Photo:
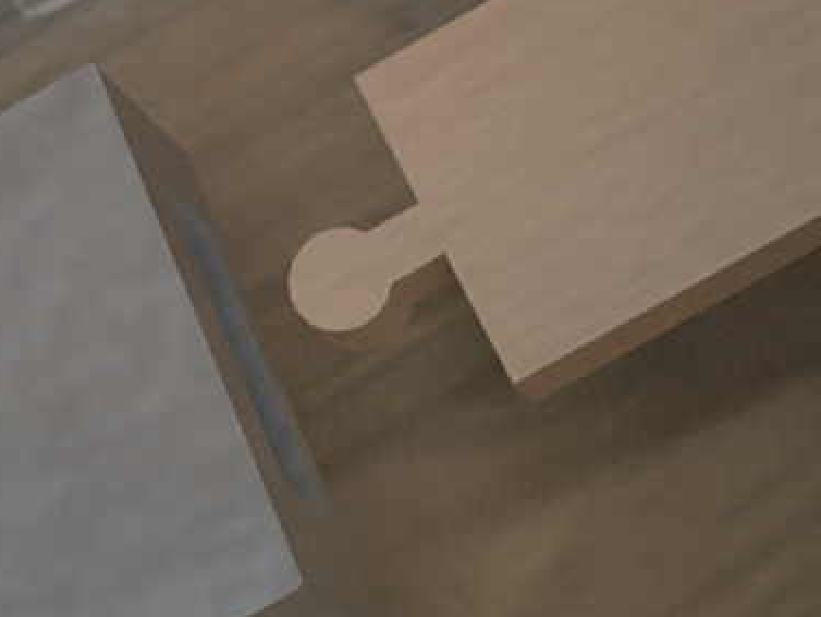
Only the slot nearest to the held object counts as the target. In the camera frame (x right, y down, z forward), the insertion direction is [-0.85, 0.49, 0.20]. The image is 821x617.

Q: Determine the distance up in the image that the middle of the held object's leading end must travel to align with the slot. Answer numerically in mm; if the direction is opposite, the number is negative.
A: -0.2
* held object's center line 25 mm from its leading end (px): (507, 202)
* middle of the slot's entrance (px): (245, 350)
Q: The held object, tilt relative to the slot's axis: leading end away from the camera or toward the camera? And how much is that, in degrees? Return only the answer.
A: 3° toward
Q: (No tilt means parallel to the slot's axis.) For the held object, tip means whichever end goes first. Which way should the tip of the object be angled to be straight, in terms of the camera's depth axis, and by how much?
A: Away from the camera, 3°
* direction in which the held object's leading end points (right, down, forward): [-0.86, 0.49, 0.14]
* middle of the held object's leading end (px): (306, 315)
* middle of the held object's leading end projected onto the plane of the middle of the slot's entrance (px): (251, 346)
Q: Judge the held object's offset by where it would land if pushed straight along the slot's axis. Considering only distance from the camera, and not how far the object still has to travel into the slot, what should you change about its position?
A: Move it closer to the camera
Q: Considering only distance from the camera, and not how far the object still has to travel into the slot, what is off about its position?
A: It is too far from the camera
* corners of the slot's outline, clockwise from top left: (164, 185), (209, 227), (329, 521), (285, 483)
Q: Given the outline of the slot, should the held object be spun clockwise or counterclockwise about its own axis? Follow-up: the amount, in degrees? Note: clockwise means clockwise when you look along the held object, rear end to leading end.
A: 13° clockwise
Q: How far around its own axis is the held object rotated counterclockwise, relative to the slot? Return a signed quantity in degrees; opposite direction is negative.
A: 13
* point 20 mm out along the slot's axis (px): (405, 260)
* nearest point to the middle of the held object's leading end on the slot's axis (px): (301, 319)
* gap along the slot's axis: 7.0 mm
